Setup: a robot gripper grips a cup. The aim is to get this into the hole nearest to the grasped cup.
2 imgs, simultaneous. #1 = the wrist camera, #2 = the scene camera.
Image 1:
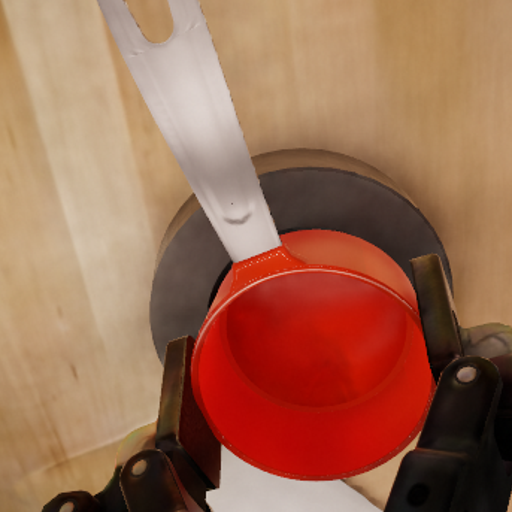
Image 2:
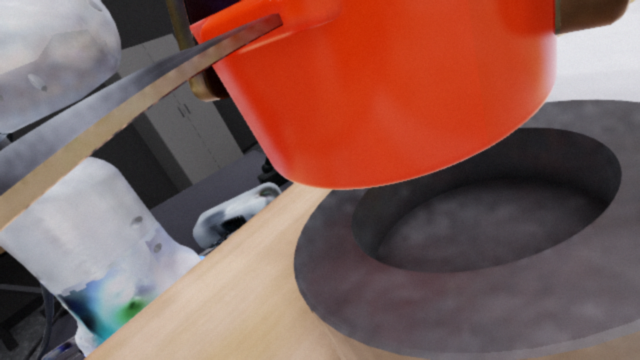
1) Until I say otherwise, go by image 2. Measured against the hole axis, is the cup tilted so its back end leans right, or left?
Right
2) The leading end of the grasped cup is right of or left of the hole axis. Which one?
Left
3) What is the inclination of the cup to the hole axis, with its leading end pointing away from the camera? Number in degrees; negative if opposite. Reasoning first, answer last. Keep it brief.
If it were straight, the cup would be seen about 75° from end-on
It's seen about 67° from end-on
Its back end leans 75 - 67 = 8° toward the camera, so its leading end points away from the camera
=> 8
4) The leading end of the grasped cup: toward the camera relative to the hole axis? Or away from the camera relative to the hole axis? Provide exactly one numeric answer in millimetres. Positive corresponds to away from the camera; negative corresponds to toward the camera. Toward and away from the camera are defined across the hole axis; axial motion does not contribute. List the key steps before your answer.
Image 2: leading end at (395, 108), hole at (462, 186)
Image 1: leading end at (315, 327), hole at (304, 318)
Let g be the gap along the axis, d the offset away from image 2's camera, and s the offset to the right in image 2
s ≈ -8.4 mm
In image 2 it looks 20.6 mm out along the axis: 0.87 g + 0.49 d + 0.02 s = 20.6
In image 1 it looks 2.6 mm across the axis (right is positive): 0.51 d - 0.86 s = 2.6
Solving: g = 29.0 mm, d = -9.1 mm
=> -9.1
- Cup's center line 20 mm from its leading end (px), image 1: (314, 360)
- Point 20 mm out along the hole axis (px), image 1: (312, 348)
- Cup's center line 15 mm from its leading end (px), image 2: (374, 42)
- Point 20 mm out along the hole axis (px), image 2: (439, 118)
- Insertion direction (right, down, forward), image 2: [0.43, 0.84, 0.34]
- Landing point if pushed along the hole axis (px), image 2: (436, 213)
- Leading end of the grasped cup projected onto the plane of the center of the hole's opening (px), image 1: (303, 284)
